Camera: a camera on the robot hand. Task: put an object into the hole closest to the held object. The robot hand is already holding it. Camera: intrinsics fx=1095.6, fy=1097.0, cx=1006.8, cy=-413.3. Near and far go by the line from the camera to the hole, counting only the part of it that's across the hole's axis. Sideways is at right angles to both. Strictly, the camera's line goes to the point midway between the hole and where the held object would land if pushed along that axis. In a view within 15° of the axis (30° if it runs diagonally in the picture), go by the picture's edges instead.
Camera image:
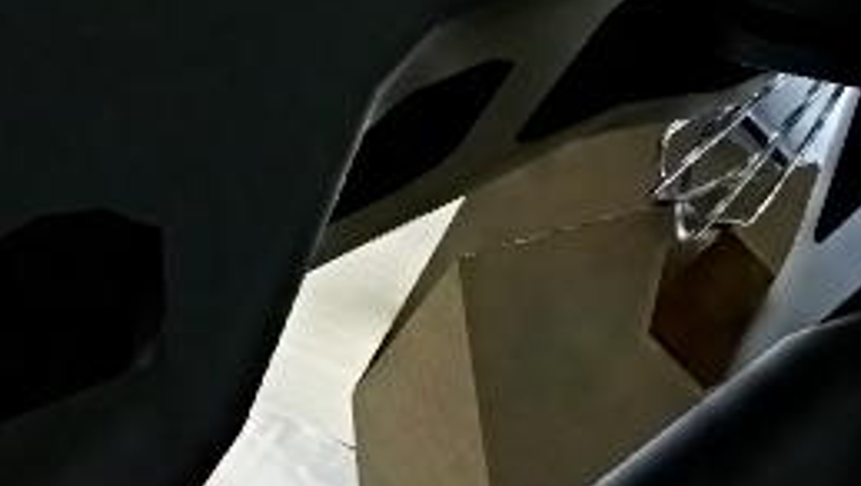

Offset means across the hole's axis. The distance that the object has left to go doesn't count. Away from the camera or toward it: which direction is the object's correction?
Toward the camera.
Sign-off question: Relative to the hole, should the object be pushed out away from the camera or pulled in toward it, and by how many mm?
In toward the camera, 1.4 mm
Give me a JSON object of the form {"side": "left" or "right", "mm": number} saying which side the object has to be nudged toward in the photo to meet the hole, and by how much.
{"side": "right", "mm": 14.5}
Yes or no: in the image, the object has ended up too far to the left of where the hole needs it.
Yes
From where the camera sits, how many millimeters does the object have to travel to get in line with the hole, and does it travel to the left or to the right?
14.5 mm, to the right
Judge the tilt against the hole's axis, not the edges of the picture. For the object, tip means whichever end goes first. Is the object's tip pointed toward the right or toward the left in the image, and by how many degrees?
Toward the left, 2°
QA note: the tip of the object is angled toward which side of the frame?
Left
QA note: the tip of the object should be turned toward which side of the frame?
Right
